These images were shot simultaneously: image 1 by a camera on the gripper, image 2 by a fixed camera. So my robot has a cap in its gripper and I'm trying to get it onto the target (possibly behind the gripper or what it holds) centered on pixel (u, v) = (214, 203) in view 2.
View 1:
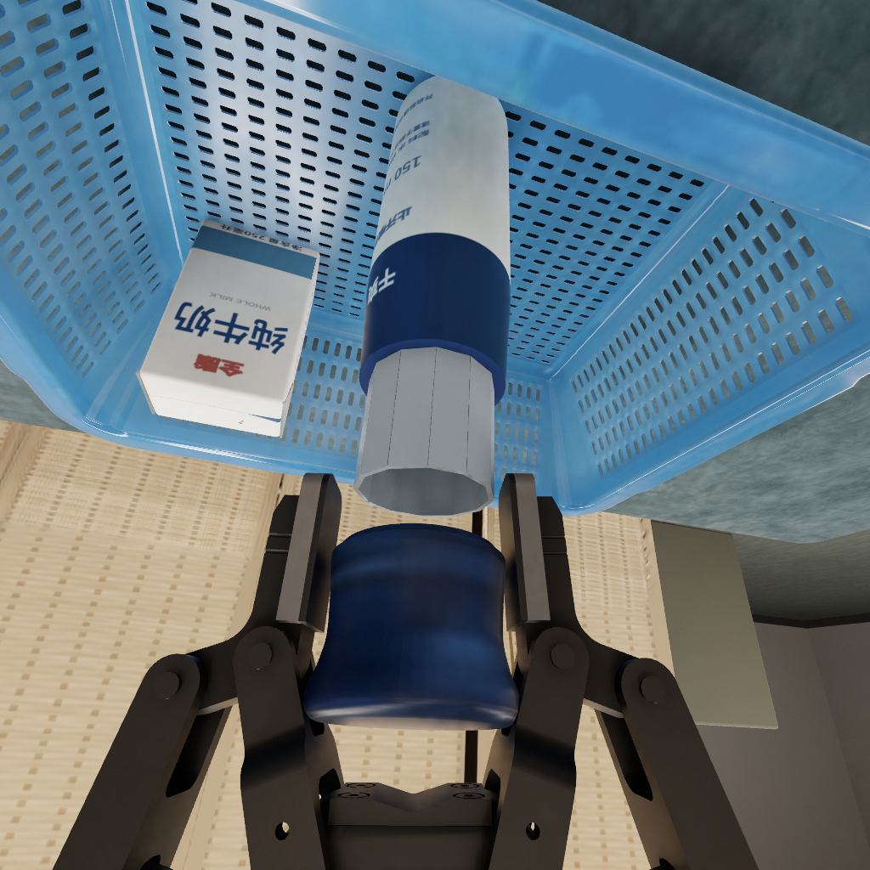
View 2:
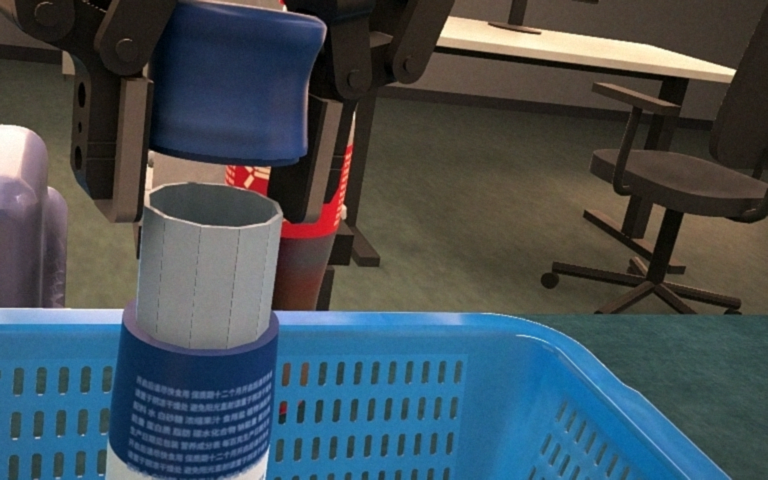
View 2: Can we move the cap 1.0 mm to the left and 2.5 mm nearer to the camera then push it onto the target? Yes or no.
No. That move goes the wrong way. Swing the cap's rear end 6° nearer to the camera, pivoting on its leading end. Shift the cap 1.0 mm to the left and 2.5 mm further from the camera. Then push it straight on.
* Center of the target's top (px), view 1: [423, 494]
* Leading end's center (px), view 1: [419, 555]
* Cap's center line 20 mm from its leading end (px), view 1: [415, 634]
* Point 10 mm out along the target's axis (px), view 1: [421, 529]
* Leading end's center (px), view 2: [223, 151]
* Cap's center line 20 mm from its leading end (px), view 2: [229, 77]
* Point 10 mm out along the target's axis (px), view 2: [217, 169]
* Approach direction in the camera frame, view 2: [-0.16, 0.93, 0.34]
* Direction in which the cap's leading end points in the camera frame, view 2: [-0.13, 0.96, 0.24]
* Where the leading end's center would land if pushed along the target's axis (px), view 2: [217, 206]
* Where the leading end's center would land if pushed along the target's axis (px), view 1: [423, 498]
